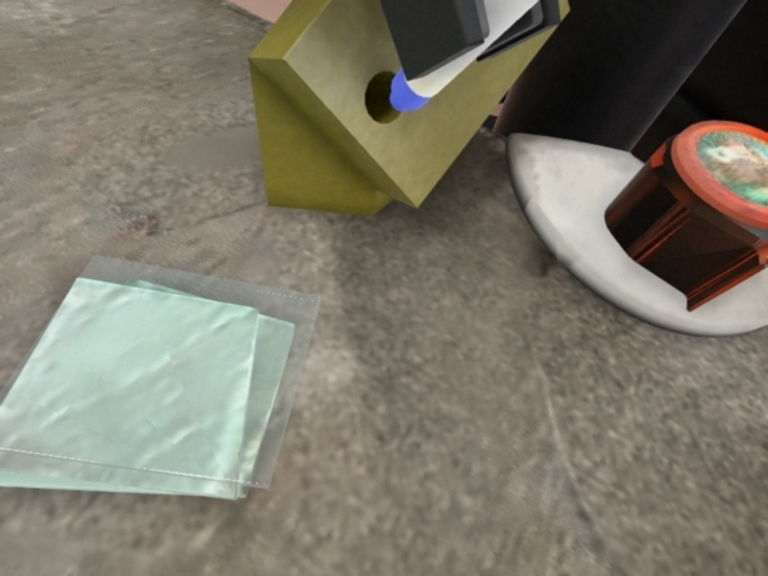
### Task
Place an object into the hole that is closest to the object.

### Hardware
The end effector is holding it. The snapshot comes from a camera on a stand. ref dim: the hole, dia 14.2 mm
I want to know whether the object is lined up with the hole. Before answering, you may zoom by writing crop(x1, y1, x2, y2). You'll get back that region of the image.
crop(330, 50, 430, 150)
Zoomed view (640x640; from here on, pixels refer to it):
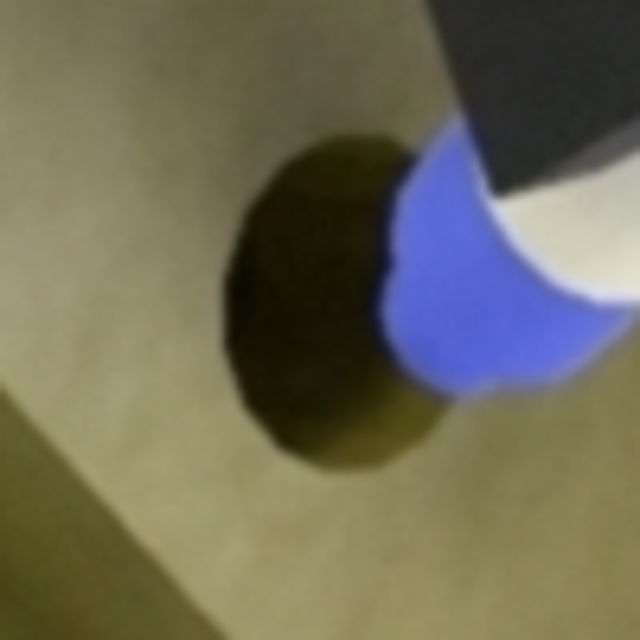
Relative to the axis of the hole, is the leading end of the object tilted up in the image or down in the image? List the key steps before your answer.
Leading end at (448, 321)
10 mm back along its center line: (556, 208)
If it were straight, that would be at (586, 342)
The difference has a component of 128.4 px up in the image
At about 26.78 px/mm, that's 128.4 / 26.78 = 4.8 mm
Its tail end leans asin(4.8 / 10) = 29° that way, so its leading end points down in the image
Answer: Down
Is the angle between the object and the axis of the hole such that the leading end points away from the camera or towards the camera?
Away
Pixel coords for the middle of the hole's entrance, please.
(355, 307)
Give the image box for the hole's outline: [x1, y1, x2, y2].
[223, 135, 480, 472]
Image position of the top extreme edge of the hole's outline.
(378, 134)
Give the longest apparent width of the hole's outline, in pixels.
342
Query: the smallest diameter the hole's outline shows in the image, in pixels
257
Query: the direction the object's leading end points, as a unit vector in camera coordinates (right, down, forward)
[-0.41, 0.06, 0.91]
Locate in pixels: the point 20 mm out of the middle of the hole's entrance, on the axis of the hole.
(624, 350)
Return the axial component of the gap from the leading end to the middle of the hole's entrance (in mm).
7.4
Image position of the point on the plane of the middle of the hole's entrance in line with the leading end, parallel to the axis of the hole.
(356, 306)
